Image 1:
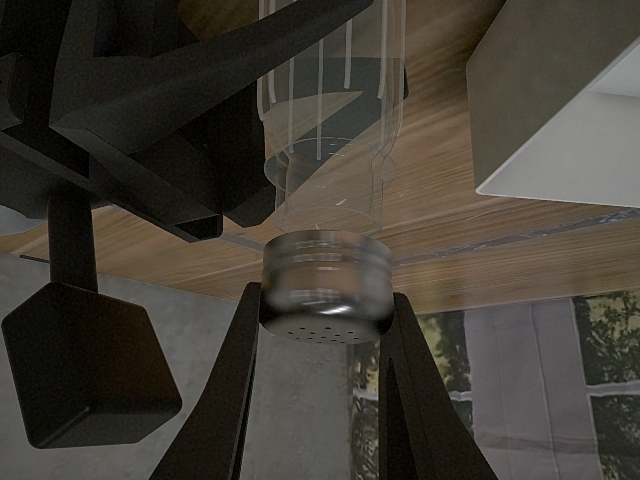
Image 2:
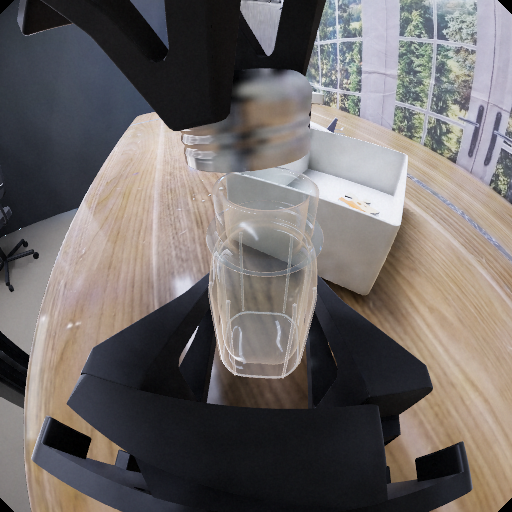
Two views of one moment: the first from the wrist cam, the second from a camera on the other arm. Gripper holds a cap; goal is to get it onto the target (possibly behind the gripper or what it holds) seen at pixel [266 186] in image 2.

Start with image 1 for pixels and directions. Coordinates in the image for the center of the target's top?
(328, 225)
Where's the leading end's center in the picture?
(327, 255)
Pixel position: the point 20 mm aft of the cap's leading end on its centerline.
(323, 332)
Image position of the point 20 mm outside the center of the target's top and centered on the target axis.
(326, 296)
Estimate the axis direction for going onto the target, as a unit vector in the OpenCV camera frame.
[0.03, -0.95, 0.32]
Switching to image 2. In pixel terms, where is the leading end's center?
(247, 148)
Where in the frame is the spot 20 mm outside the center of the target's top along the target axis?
(267, 115)
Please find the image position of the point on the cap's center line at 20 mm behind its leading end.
(239, 75)
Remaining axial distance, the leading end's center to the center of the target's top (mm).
10 mm
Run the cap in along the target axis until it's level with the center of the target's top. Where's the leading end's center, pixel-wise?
(248, 182)
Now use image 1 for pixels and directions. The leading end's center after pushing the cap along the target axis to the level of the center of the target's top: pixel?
(328, 218)
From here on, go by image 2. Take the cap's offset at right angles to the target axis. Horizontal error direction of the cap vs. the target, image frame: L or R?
L
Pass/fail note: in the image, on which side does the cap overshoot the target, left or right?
Left
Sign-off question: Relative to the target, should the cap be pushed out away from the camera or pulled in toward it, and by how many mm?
In toward the camera, 2 mm
